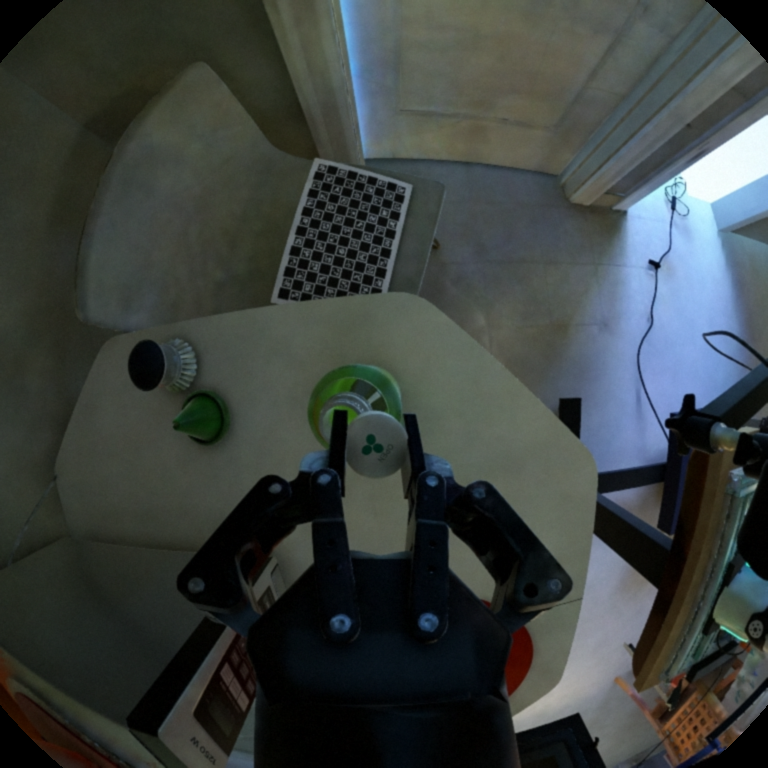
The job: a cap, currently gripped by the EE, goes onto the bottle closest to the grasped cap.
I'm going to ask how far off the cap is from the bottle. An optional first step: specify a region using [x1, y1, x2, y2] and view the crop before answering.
[300, 320, 520, 540]
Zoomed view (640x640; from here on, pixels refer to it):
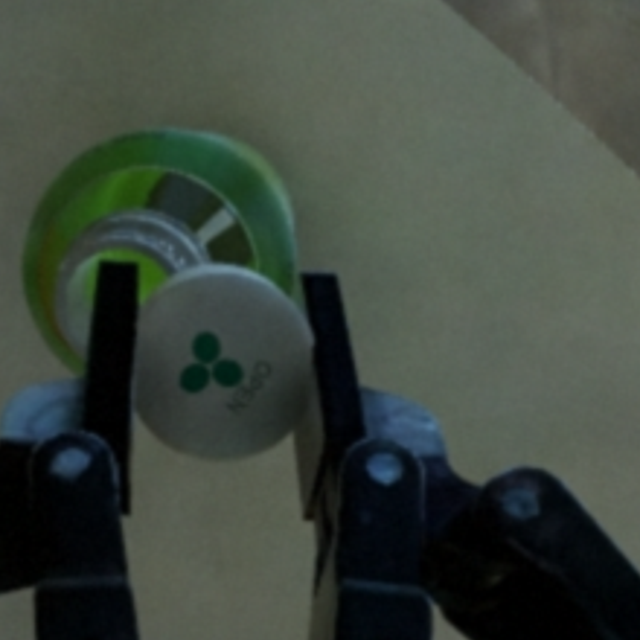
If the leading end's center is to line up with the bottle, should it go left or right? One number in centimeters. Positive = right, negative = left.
-1.81
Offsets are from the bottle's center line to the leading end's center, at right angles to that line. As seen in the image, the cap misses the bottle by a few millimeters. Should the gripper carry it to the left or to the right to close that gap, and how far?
To the left, 18.1 mm
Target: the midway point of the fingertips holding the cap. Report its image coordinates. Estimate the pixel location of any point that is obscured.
(216, 307)
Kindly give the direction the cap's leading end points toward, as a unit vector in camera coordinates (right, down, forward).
[-0.09, 0.00, 1.00]
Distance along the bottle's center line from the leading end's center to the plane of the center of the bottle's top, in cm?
Unclear from nearly end-on: about 0.00 to 1.50 cm. A look from the side would settle it.
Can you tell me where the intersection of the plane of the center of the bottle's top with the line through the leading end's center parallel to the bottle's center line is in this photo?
(220, 338)
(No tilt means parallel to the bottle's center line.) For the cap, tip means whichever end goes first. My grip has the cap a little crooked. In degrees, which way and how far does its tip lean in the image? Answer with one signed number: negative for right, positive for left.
7°
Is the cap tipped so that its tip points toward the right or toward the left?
Its tip points toward the left.
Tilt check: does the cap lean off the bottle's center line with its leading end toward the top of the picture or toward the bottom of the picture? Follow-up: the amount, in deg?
2° down
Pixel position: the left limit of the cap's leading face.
(126, 352)
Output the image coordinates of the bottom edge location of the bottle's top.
(121, 373)
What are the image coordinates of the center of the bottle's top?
(120, 305)
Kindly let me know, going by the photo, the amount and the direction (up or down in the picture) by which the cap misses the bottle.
Down, 5.7 mm
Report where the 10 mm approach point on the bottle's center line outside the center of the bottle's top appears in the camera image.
(111, 315)
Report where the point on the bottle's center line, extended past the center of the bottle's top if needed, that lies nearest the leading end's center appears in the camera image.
(109, 317)
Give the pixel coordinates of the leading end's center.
(215, 351)
